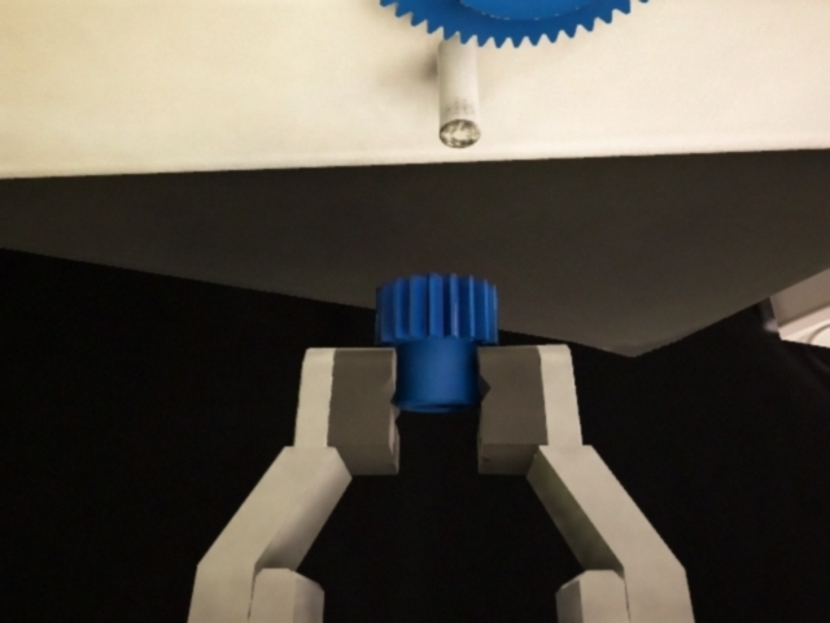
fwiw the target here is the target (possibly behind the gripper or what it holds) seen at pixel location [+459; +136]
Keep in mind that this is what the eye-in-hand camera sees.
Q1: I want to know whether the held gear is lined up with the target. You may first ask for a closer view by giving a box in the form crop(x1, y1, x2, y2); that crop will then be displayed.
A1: crop(210, 80, 670, 540)
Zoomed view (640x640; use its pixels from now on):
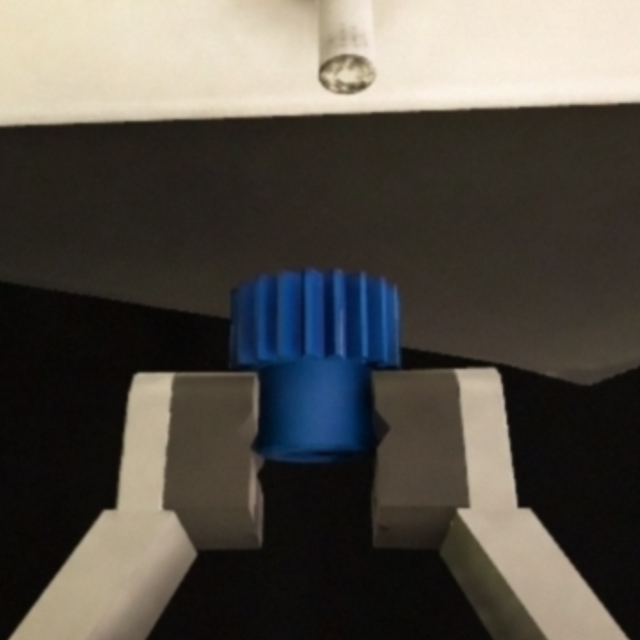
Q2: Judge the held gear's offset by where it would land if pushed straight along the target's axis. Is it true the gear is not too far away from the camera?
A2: No
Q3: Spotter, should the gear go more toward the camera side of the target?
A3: Yes
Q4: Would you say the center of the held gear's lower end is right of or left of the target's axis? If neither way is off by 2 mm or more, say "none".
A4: Left
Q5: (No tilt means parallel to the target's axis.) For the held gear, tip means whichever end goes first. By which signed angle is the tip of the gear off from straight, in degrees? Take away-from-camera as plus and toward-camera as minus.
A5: -9.0°
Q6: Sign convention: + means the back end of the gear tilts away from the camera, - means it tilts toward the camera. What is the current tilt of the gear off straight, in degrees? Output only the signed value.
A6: +9.0
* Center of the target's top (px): (346, 77)
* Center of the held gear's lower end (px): (314, 294)
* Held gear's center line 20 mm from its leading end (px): (315, 449)
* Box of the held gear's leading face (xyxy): [231, 267, 398, 317]
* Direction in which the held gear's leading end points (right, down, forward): [0.00, -0.96, 0.27]
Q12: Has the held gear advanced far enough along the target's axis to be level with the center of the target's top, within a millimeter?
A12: No
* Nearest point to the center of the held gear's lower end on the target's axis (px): (354, 260)
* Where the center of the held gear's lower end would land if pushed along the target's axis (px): (311, 121)
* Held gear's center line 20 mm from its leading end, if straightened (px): (317, 443)
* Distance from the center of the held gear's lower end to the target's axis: 10 mm
